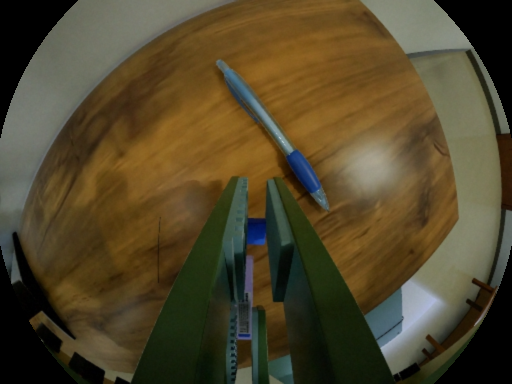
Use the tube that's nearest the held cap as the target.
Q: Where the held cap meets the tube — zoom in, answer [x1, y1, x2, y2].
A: [210, 210, 310, 310]
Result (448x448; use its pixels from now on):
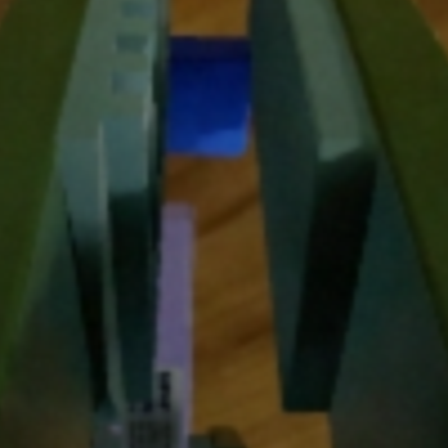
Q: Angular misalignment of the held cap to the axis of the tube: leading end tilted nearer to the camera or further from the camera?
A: Further
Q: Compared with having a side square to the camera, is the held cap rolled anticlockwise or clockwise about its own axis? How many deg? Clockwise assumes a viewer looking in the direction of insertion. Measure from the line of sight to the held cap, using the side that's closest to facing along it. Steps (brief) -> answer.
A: Across its leading end, its midline runs from [160, 144] to [246, 147]
Square to the camera, that would run from [160, 145] to [246, 146]
So it's rolled about 1° clockwise
Answer: Clockwise, 1°
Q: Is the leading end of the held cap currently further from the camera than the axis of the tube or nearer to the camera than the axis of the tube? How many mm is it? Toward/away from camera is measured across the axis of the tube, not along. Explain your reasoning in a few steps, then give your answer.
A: Leading end at [203, 146], tube at [148, 211]
Gap along the axis ≈ 10.4 mm
Pushed straight in, it lands at [201, 229]
Its miss has a component of 17.1 px nearer to the camera
Scale that way ≈ 3.97 px/mm
Offset = 17.1 / 3.97 = 4.3 mm
Answer: Nearer, 4.3 mm
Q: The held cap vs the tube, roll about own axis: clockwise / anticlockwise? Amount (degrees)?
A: Clockwise, 3°
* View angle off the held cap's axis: 53°
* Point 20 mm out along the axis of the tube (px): [148, 51]
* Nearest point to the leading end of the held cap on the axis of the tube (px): [148, 131]
